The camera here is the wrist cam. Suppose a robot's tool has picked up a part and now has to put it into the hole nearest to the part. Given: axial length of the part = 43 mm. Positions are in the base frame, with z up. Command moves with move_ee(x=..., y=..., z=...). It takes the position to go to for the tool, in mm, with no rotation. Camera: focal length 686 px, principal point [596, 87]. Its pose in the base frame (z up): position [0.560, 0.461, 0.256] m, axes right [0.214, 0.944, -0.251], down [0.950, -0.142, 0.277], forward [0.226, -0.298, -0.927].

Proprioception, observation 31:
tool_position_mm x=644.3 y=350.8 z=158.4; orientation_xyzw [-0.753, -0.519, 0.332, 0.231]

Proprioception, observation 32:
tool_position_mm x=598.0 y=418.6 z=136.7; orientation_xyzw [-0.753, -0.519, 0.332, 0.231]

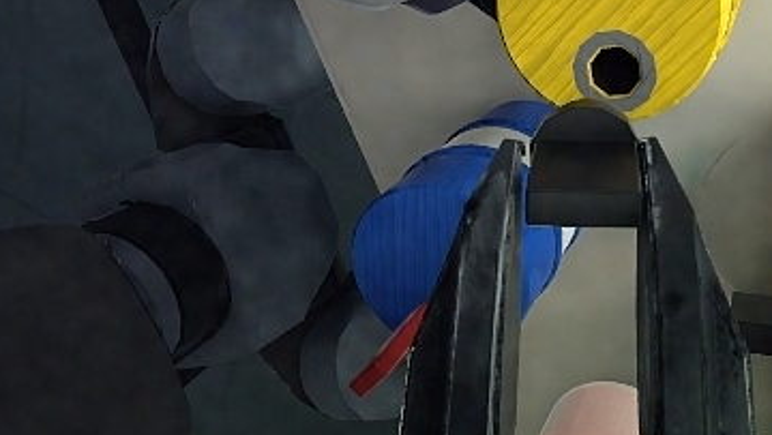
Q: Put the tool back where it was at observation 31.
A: move_ee(x=644.3, y=350.8, z=158.4)

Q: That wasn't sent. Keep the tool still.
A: move_ee(x=598.0, y=418.6, z=136.7)
